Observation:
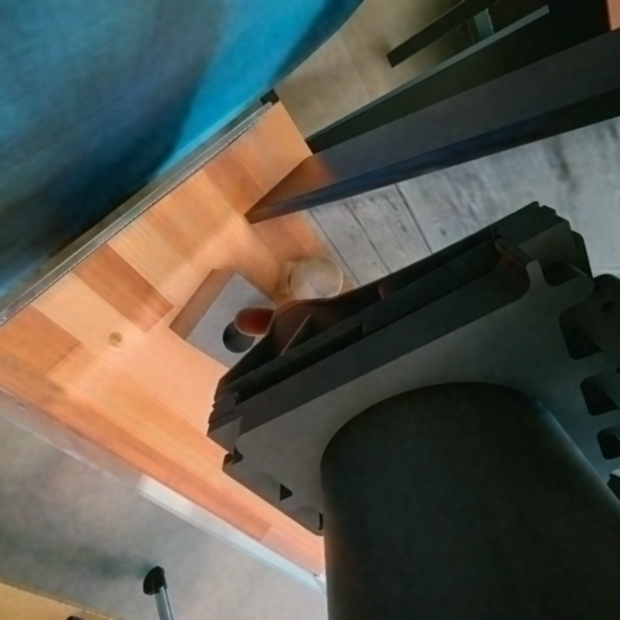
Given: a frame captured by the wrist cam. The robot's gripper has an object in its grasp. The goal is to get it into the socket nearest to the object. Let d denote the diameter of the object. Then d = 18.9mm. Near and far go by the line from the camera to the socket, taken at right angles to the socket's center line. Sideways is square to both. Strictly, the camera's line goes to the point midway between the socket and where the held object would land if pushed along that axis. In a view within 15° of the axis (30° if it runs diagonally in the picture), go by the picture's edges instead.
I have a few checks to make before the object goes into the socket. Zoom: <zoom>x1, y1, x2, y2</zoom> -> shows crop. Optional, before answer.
<zoom>170, 270, 310, 410</zoom>
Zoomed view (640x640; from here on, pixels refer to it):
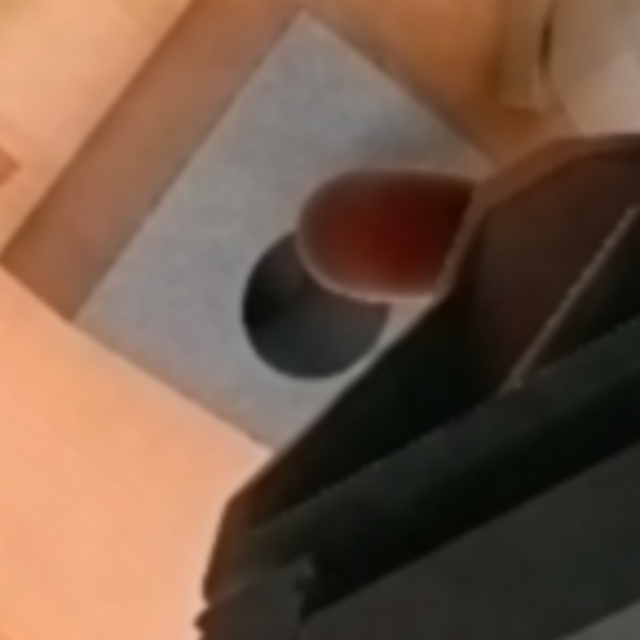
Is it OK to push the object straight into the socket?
Not yet. Tilt the object's tail end 8.7° down in the image, pivoting on its leading end. Shift the object 0.0113 m down in the image and 0.0074 m away from the camera. Then guide it straight in.
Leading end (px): (347, 232)
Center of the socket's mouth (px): (318, 302)
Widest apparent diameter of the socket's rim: 160 px
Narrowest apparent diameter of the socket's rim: 144 px
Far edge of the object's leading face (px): (396, 254)
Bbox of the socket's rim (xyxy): [242, 224, 391, 380]
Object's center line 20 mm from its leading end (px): (414, 234)
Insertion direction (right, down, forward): [-0.54, -0.12, 0.83]
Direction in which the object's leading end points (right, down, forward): [-0.60, 0.01, 0.80]
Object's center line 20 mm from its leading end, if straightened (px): (405, 254)
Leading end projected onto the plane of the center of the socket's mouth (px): (310, 217)
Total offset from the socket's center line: 0.0135 m
